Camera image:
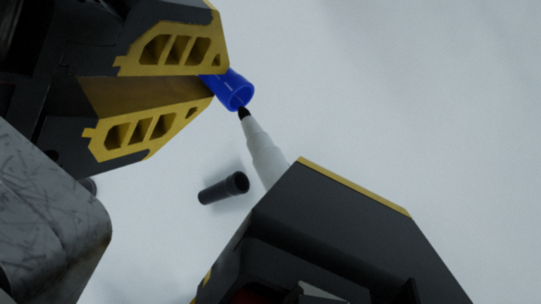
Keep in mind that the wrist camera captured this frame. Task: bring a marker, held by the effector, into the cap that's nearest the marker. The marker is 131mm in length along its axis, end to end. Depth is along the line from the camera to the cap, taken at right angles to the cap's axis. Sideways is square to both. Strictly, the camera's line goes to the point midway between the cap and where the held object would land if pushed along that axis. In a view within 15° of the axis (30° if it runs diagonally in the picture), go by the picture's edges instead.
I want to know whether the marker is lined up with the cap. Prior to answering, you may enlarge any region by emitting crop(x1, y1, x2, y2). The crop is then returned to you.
crop(180, 70, 300, 190)
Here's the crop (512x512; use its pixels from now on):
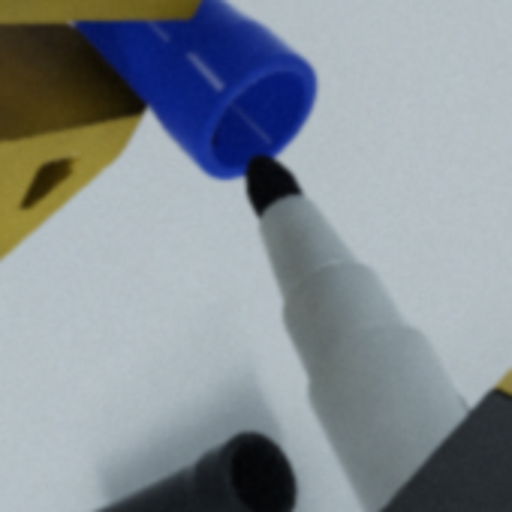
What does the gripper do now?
Swing the marker's tail end 12 deg up in the image and 16 deg farther from the camera, pivoting on its leading end. Move the marker 2.8 mm up in the image. Then guide it straight in.
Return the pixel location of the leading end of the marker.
(256, 159)
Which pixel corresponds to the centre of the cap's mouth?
(259, 120)
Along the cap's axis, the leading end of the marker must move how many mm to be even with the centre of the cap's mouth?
2.8 mm
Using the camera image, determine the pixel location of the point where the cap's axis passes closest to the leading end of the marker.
(278, 138)
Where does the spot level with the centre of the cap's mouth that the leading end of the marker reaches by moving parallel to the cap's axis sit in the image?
(237, 141)
